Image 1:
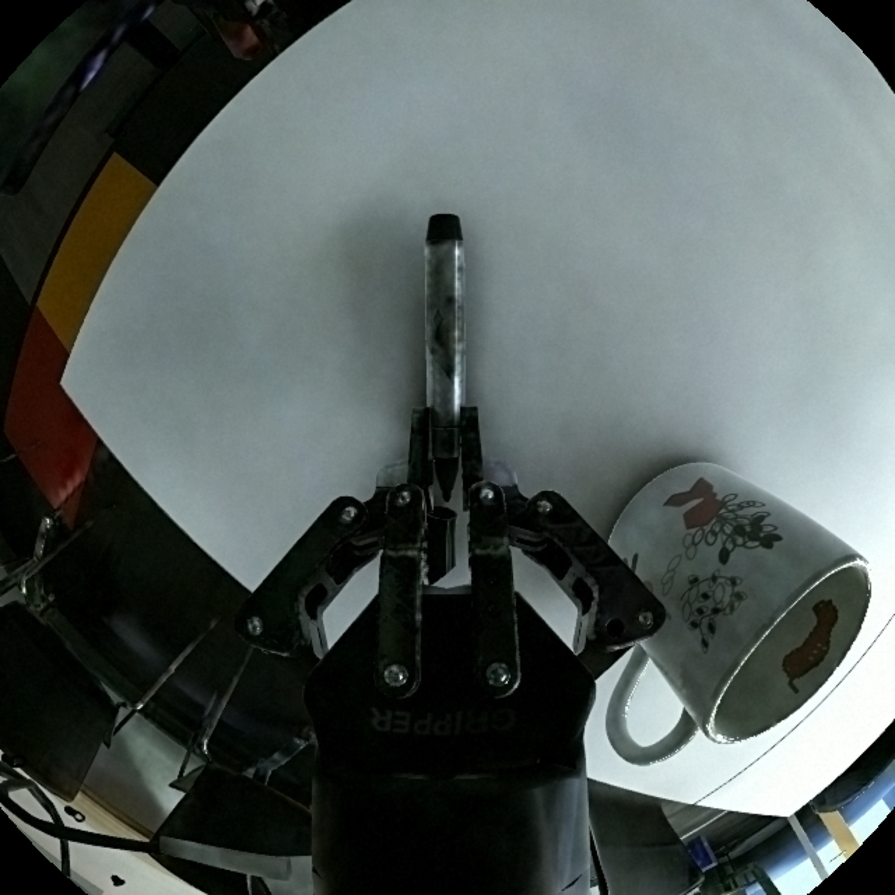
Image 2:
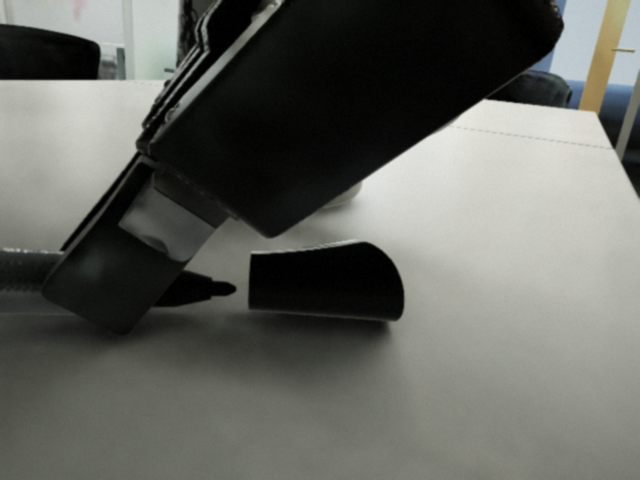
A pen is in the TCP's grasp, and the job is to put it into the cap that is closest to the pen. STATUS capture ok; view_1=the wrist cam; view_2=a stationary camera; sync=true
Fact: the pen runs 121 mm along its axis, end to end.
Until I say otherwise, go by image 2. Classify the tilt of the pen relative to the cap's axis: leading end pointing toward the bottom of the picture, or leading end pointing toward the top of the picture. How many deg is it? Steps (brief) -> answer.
Leading end at (236, 289)
50 mm back along its center line: (27, 281)
If it were straight, that would be at (43, 283)
The difference has a component of 1.8 px toward the top of the picture
At about 4.02 px/mm, that's 1.8 / 4.02 = 0.4 mm
Its back end leans asin(0.4 / 50) = 0° that way
=> 0°

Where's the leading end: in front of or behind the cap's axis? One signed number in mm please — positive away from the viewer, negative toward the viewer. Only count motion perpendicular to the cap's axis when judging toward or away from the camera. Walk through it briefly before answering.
Image 2: leading end at (236, 289), cap at (250, 280)
Image 1: leading end at (446, 502), cap at (440, 512)
Let g be the gap along the axis, d the offset away from image 2's camera, and s the offset downward in image 2
s ≈ 2.4 mm
In image 2 it looks 3.6 mm out along the axis: 1.0 g - 0.05 d = 3.6
In image 1 it looks 2.1 mm across the axis (right is positive): 0.87 d - 0.49 s = 2.1
Solving: g = 3.8 mm, d = 3.8 mm
=> 3.8

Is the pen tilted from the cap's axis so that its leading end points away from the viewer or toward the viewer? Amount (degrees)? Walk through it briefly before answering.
Leading end at (236, 289)
50 mm back along its center line: (27, 281)
If it were straight, that would be at (43, 283)
The difference has a component of 21.6 px toward the viewer
At about 1.96 px/mm, that's 21.6 / 1.96 = 11.0 mm
Its back end leans asin(11.0 / 50) = 13° that way, so its leading end points away from the viewer
=> 13° away

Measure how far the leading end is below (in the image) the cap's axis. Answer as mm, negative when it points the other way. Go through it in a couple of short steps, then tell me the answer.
Leading end at (236, 289), cap at (250, 280)
Gap along the axis ≈ 3.8 mm
Pushed straight in, it lands at (250, 289)
Its miss has a component of 9.0 px toward the bottom of the picture
Scale that way ≈ 3.75 px/mm
Offset = 9.0 / 3.75 = 2.4 mm
=> 2.4

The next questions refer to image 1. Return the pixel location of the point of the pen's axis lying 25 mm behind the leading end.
(446, 449)

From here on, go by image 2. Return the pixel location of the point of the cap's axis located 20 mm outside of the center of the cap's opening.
(173, 278)

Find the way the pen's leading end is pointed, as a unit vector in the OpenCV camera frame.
[0.95, 0.07, 0.31]

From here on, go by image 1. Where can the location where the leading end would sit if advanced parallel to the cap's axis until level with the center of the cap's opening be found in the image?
(445, 510)
